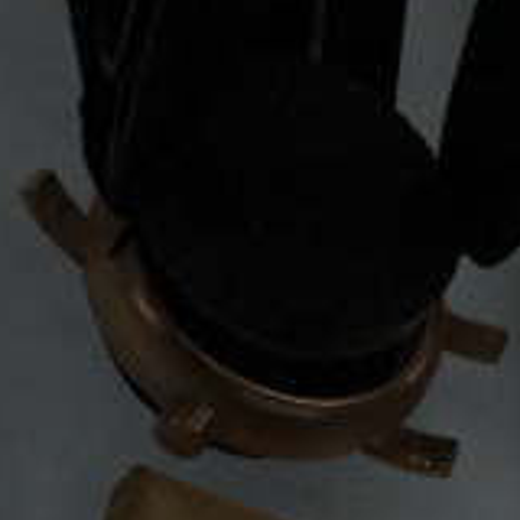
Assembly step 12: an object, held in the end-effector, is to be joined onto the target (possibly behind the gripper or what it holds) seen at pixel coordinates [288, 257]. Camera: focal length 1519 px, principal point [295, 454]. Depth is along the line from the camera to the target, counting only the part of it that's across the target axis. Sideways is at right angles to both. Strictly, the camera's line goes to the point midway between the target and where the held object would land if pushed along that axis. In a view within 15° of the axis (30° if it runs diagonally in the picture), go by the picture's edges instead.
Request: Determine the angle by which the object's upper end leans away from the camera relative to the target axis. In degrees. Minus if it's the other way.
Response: 0
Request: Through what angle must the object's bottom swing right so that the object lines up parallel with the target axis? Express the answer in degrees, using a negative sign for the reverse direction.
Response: -1
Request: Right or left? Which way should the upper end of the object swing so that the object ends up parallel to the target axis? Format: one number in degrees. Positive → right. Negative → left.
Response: 1
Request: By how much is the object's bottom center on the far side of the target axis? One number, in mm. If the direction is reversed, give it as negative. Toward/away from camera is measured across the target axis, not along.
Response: 0
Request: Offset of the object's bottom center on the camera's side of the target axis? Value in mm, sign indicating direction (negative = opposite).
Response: 0
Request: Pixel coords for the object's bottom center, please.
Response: [287, 222]
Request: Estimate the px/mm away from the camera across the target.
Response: 6.8
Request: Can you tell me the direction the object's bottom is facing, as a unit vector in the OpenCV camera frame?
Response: [-0.41, 0.47, 0.78]
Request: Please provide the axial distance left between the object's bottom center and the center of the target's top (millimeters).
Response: 4 mm
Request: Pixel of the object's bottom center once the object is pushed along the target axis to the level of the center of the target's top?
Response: [271, 243]
